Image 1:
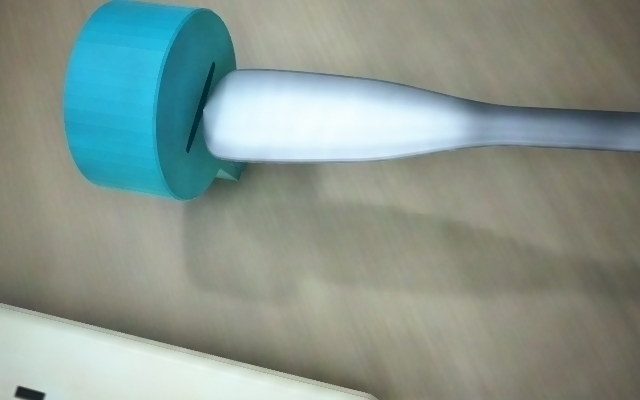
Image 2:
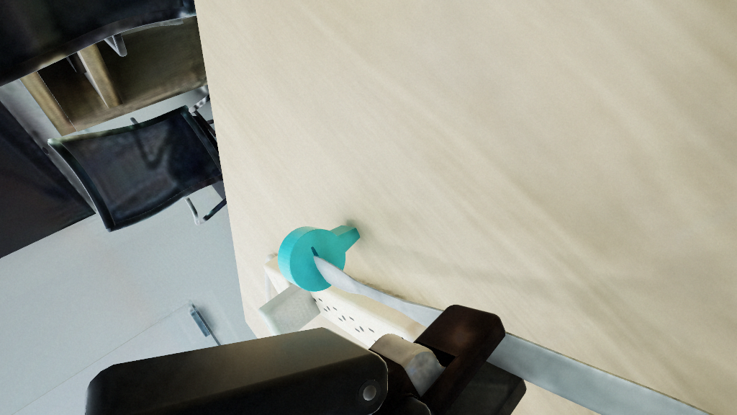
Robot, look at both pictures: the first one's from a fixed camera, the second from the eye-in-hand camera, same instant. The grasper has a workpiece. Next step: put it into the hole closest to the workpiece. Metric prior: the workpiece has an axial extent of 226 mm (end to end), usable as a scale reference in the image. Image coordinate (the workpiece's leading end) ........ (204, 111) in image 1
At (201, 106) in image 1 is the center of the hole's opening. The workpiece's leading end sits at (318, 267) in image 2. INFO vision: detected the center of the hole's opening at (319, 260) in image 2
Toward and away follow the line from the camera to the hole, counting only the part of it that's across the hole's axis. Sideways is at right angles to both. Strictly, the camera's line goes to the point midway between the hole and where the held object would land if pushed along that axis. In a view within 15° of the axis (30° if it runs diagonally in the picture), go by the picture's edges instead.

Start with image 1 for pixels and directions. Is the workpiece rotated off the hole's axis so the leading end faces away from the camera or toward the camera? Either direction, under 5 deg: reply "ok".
ok
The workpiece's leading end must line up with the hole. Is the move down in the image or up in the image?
Up
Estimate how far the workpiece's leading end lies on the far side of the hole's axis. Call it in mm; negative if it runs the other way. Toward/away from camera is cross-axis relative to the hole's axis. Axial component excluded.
-4.5
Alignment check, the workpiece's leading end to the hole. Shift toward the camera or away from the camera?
Away
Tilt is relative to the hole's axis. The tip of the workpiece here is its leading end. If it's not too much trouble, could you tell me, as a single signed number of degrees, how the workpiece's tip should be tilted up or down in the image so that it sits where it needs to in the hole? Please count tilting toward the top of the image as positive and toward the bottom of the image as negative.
+3°
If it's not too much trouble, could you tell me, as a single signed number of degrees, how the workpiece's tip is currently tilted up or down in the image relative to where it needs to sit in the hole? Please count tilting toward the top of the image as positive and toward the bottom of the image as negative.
-3°
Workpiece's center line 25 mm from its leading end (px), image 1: (310, 119)
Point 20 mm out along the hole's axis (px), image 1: (282, 118)
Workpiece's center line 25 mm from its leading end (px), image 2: (333, 274)
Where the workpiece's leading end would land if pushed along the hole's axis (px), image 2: (316, 266)
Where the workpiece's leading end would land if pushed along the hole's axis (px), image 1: (192, 109)
